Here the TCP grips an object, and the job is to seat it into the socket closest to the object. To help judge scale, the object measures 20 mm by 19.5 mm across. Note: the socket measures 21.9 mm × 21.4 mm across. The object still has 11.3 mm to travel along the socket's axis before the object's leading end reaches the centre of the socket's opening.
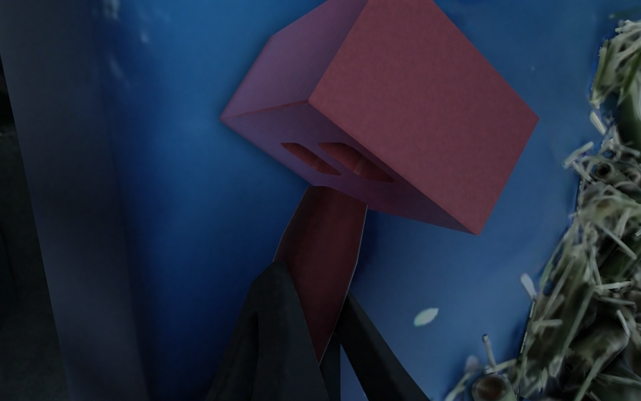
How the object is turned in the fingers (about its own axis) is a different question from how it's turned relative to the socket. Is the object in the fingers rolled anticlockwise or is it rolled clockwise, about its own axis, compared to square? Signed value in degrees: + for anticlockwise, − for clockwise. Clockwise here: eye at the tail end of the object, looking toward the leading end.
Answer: 1.1
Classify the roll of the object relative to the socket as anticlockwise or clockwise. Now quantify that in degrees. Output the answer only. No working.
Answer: anticlockwise, 0.5 degrees
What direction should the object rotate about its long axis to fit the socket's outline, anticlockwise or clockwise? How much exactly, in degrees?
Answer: clockwise, 0.5 degrees
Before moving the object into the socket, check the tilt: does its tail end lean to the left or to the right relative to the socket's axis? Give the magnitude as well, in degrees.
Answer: right, 10.6 degrees
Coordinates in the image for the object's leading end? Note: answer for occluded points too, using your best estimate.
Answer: (337, 195)
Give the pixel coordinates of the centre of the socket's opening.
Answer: (355, 162)
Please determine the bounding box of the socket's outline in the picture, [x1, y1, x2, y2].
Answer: [313, 142, 400, 183]
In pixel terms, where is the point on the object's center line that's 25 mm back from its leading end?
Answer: (310, 273)
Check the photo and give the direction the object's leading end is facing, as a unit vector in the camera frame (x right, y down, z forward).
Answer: [0.33, -0.93, 0.14]
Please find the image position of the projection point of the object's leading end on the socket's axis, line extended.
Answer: (337, 194)
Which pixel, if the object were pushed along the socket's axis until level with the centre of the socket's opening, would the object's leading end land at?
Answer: (355, 164)
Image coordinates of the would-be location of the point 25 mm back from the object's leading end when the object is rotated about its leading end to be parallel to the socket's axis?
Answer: (296, 267)
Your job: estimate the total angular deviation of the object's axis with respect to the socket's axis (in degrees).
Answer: 10.6 degrees
